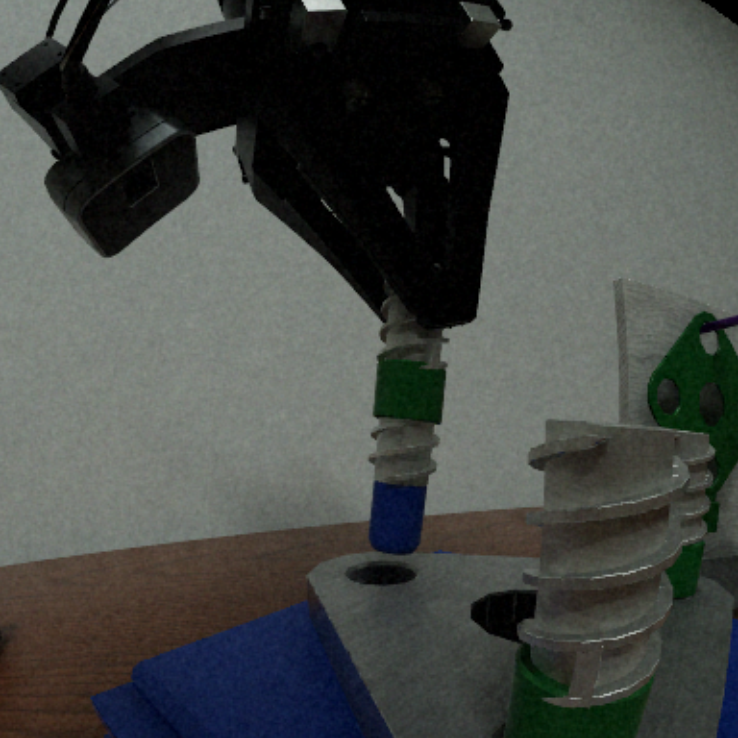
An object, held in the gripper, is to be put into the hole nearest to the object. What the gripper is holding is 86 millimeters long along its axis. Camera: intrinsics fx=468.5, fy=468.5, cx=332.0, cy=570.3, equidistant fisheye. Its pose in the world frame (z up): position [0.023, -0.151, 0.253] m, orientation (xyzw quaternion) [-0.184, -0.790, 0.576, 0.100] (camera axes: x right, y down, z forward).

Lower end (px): (392, 549)
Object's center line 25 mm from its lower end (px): (402, 466)
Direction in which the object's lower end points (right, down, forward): [-0.08, 0.95, 0.29]
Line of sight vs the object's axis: 76°
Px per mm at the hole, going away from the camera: 1.0
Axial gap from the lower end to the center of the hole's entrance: 8 mm
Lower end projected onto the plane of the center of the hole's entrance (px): (393, 573)
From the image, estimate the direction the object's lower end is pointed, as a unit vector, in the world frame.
[0.14, -0.03, -0.99]
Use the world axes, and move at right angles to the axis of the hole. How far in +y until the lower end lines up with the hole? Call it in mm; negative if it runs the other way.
-3
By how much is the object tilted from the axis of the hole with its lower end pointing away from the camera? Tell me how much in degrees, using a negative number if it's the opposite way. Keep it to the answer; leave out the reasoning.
-2
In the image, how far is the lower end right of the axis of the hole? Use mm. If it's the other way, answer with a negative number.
3
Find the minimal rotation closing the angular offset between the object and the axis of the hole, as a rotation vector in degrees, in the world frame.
[2, 8, 0]
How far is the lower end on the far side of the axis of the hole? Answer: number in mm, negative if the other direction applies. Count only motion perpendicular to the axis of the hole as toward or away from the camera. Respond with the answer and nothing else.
-2
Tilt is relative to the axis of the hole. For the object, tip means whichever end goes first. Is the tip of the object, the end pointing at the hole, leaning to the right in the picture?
No
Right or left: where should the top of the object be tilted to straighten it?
left
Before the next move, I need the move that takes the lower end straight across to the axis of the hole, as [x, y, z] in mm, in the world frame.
[2.1, -3.0, 0.0]
